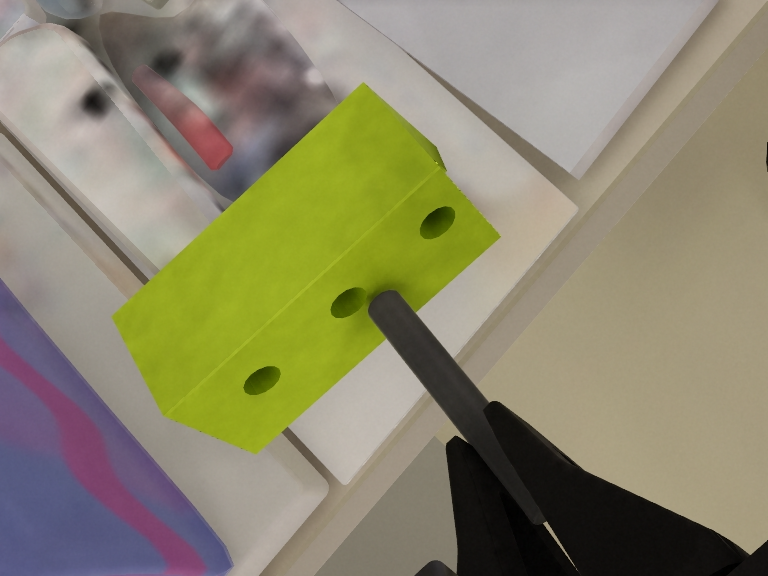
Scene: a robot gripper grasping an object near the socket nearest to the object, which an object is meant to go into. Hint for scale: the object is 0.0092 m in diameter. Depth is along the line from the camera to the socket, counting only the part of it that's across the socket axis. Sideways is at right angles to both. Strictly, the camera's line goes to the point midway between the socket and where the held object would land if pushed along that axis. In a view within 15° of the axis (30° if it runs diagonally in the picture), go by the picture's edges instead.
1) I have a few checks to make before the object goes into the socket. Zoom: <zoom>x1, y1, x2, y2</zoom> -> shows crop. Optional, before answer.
<zoom>250, 220, 440, 410</zoom>
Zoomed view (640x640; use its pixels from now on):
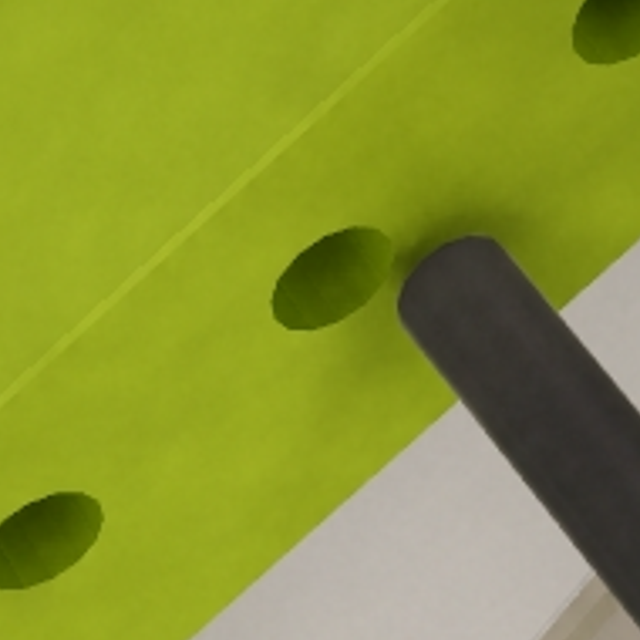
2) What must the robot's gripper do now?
Move the object 6.5 mm left and 4.1 mm towards the camera. Then push it straight in.
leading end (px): (446, 277)
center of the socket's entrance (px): (332, 279)
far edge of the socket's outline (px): (357, 310)
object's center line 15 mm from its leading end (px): (561, 421)
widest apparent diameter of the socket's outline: 140 px
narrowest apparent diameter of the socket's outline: 79 px
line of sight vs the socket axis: 55°
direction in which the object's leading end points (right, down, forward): [-0.53, -0.65, 0.54]
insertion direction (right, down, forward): [-0.50, -0.66, 0.57]
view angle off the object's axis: 58°
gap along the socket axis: 2.9 mm
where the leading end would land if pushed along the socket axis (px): (425, 251)
